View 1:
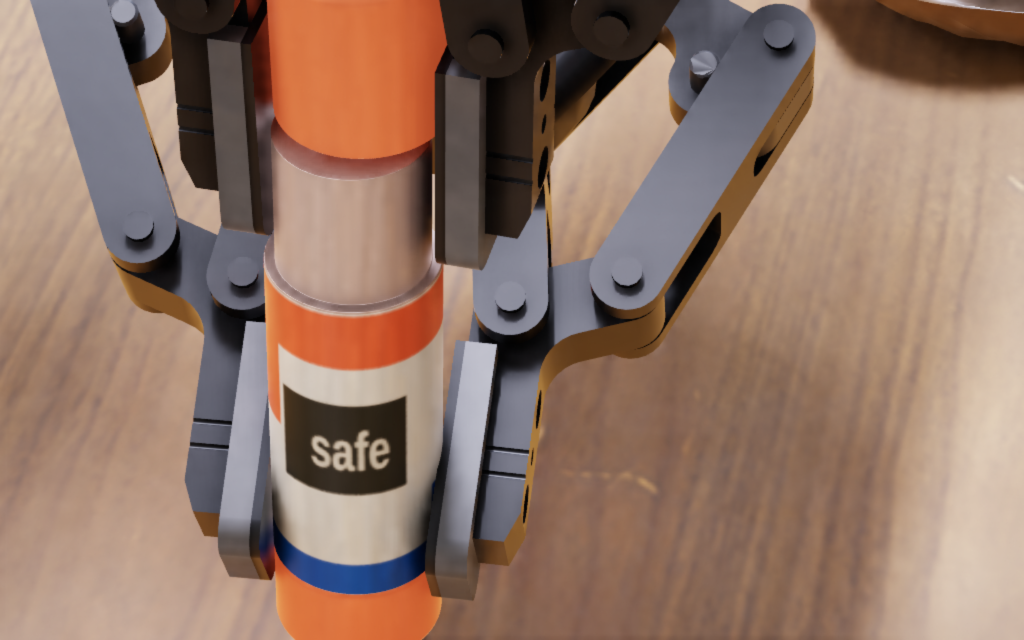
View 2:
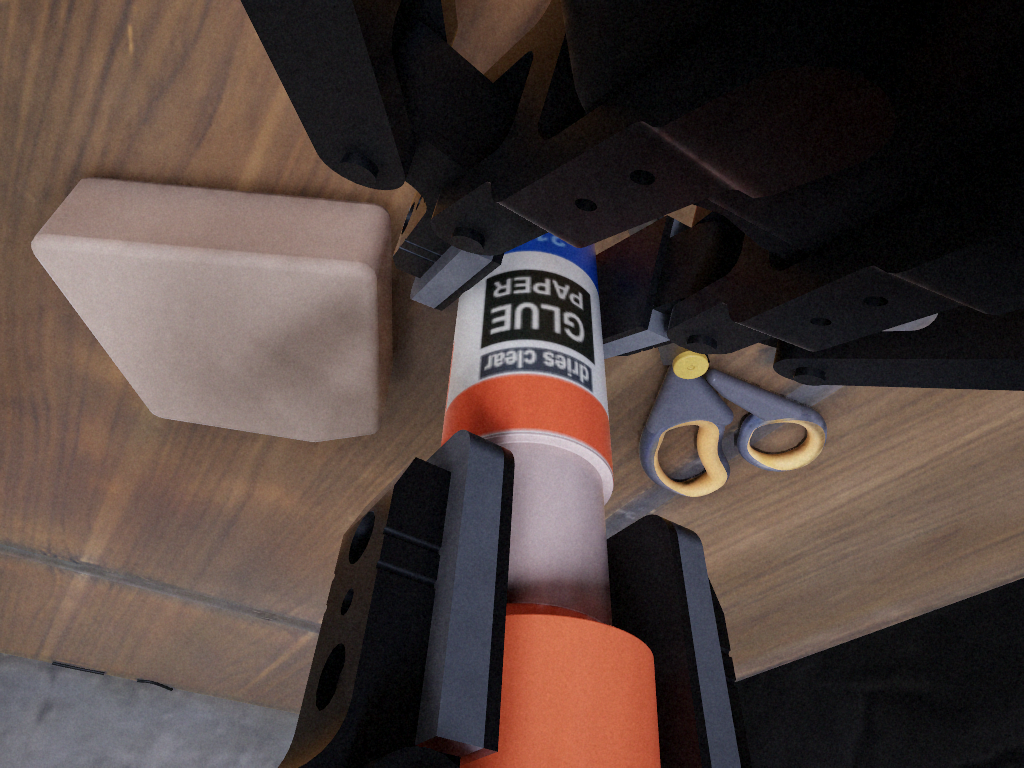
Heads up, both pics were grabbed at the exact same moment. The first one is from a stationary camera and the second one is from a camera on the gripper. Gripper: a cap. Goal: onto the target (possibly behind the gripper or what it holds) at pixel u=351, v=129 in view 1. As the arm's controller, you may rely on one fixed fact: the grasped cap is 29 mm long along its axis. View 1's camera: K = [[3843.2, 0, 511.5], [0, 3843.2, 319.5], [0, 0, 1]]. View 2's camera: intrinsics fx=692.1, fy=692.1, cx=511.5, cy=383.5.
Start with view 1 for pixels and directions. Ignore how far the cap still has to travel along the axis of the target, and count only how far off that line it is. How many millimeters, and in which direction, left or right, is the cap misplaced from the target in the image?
2.0 mm, right

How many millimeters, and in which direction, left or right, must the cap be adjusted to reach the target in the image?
2.0 mm, left

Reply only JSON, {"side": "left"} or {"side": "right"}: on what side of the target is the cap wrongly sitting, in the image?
{"side": "right"}

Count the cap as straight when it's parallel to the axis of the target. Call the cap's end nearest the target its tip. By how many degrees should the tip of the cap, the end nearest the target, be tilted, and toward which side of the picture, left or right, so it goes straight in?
2° to the left

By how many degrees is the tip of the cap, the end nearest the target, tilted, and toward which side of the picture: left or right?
2° to the right

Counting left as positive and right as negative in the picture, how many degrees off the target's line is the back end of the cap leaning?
2°

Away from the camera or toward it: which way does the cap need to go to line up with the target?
toward
